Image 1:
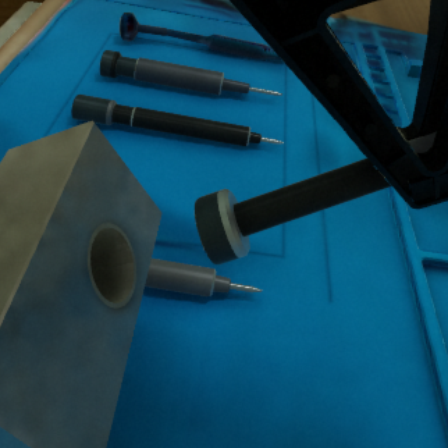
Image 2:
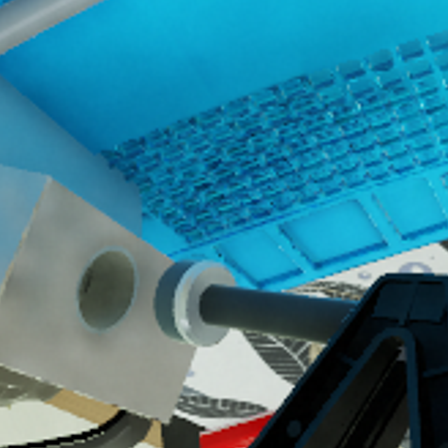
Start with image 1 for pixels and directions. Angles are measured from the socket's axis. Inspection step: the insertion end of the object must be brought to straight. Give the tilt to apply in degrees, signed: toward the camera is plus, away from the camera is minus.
-10°
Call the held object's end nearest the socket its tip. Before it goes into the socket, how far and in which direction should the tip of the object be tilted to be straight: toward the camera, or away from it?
10° away from the camera
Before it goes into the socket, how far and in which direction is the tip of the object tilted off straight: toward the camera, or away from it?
10° toward the camera
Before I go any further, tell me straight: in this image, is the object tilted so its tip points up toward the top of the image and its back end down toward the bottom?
No
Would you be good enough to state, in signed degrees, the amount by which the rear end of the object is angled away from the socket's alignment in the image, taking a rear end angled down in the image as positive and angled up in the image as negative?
-4°
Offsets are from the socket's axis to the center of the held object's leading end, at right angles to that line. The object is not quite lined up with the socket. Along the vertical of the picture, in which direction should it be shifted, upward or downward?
Downward
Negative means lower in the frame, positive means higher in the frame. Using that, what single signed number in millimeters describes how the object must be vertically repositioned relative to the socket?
-2 mm
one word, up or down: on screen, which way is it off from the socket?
up
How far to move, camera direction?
5 mm toward the camera.
